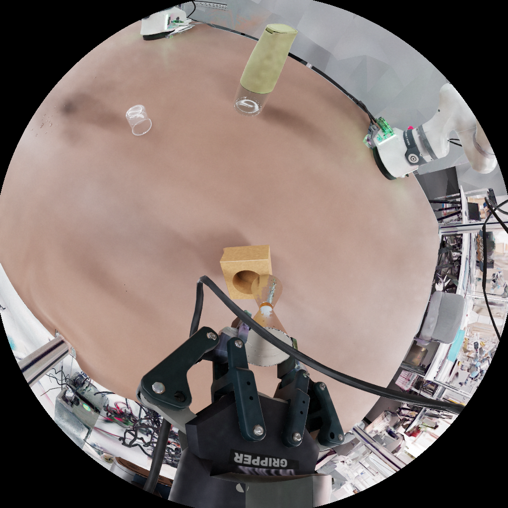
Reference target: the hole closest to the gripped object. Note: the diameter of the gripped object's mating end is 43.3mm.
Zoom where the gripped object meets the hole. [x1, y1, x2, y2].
[190, 240, 350, 400]
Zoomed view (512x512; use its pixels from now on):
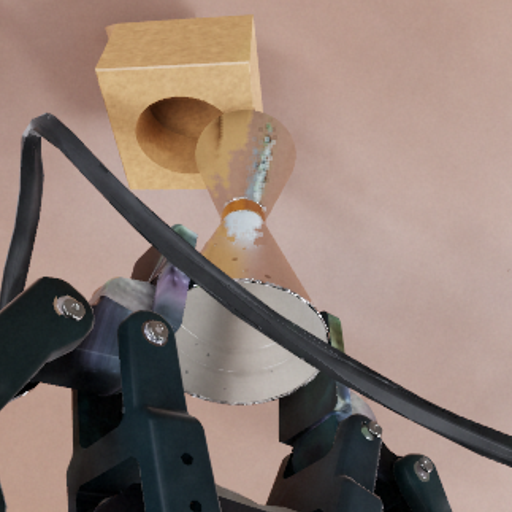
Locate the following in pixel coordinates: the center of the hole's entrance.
(185,137)
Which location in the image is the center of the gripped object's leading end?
(245,156)
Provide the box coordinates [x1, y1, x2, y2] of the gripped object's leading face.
[195, 109, 295, 199]
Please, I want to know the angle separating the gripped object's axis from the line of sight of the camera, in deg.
26 degrees
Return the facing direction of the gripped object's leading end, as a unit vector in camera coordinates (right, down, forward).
[0.08, -0.26, 0.96]
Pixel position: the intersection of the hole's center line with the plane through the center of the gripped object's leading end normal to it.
(183,148)
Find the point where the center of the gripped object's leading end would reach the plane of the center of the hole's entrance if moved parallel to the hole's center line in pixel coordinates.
(246,145)
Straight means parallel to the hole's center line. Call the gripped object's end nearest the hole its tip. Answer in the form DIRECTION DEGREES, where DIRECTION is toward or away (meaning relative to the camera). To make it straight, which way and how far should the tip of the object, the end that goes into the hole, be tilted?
toward 17
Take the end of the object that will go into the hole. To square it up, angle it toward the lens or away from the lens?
Toward the lens
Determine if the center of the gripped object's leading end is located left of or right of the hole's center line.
Right
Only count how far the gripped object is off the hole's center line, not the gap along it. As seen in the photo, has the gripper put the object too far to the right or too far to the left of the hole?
It has put it too far to the right.
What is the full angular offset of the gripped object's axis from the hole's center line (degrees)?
17 degrees
